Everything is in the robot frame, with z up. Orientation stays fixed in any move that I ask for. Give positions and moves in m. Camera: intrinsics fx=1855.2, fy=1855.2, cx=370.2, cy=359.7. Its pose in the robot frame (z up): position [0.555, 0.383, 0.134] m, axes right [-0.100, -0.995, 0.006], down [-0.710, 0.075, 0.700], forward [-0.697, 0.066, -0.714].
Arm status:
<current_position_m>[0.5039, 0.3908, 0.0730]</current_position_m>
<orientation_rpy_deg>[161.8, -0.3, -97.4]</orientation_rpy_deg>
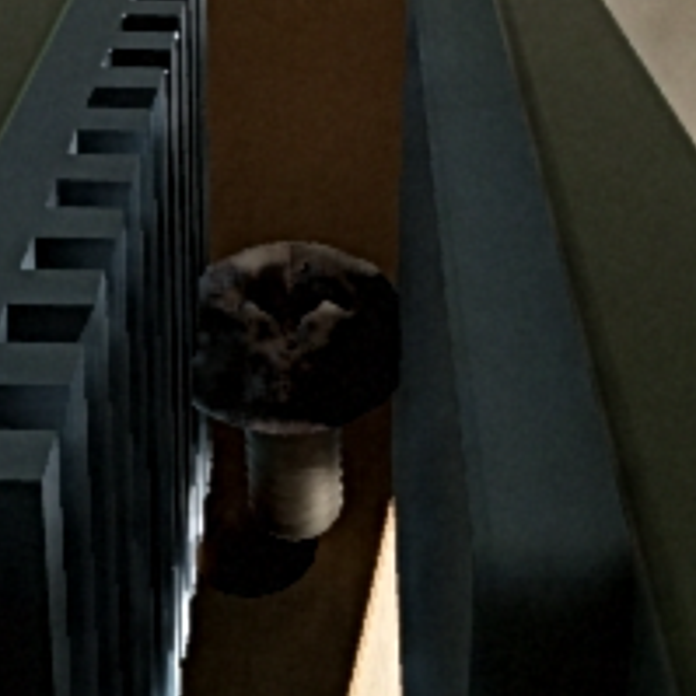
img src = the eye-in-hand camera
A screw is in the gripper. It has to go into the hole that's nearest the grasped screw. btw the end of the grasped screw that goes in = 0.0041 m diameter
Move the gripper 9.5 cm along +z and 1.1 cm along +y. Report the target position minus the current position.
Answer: [0.0000, 0.0110, 0.0950]
